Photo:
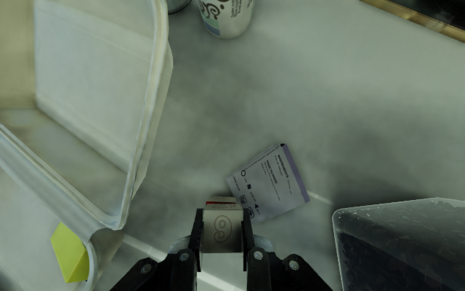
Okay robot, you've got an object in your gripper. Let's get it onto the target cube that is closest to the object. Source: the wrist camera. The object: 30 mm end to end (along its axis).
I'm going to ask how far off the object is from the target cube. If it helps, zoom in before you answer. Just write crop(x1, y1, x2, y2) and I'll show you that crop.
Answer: crop(150, 160, 250, 260)
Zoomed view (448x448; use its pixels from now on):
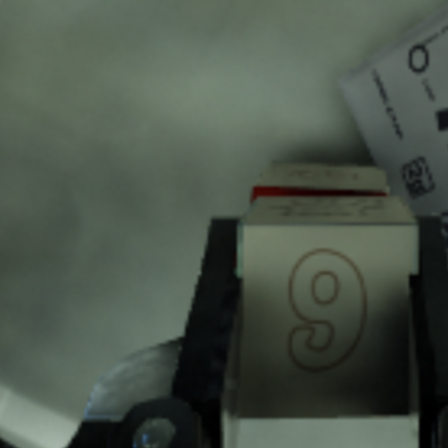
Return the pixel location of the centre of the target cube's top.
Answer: (316, 262)
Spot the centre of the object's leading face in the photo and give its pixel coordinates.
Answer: (329, 274)
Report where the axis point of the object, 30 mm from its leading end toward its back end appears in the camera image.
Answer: (327, 318)
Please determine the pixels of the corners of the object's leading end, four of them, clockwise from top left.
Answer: (256, 196), (403, 196), (404, 353), (251, 355)
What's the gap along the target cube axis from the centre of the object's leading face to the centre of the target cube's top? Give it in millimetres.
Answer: 6.8 mm
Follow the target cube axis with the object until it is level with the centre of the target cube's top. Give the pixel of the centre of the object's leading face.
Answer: (330, 263)
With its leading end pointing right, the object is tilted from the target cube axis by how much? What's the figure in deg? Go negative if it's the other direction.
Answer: -1
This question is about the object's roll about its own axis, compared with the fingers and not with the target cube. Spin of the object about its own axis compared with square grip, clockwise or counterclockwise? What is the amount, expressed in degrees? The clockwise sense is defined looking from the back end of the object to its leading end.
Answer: 0°
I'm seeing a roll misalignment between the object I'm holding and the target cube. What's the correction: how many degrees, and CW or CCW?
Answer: 2° CW
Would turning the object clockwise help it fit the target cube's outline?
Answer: Yes.
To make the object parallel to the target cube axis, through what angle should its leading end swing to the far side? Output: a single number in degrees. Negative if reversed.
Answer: -4
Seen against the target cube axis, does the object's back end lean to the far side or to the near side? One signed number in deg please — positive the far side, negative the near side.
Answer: -4
